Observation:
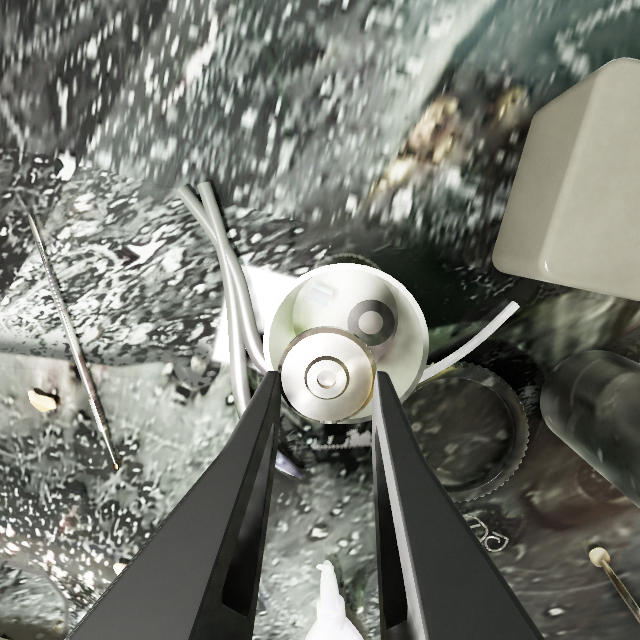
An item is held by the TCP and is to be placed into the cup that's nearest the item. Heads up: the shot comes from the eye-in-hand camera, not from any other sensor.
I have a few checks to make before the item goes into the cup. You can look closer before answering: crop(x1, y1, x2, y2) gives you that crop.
crop(230, 230, 520, 520)
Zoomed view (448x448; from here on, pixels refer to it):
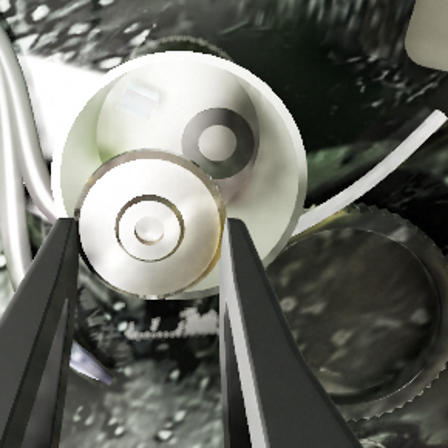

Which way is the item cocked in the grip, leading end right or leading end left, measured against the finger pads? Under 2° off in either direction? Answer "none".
none

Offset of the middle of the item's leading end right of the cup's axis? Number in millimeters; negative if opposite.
-5.4

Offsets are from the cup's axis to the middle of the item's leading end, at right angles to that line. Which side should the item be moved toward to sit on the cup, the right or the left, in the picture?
right

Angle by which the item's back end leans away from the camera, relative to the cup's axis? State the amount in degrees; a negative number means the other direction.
-2

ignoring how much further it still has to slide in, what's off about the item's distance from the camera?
it's too far

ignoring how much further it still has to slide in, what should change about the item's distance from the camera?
make it closer
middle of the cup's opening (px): (177, 180)
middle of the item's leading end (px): (150, 220)
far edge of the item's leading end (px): (146, 291)
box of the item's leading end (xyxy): [76, 147, 225, 291]
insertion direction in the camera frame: [0.06, -0.19, 0.98]
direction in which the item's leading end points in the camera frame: [0.05, -0.16, 0.99]

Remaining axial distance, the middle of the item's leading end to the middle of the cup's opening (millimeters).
Hard to tell from nearly end-on: about 7 to 23 mm. A side view would settle it.
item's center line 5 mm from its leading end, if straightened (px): (149, 228)
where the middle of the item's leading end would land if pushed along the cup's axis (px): (153, 195)
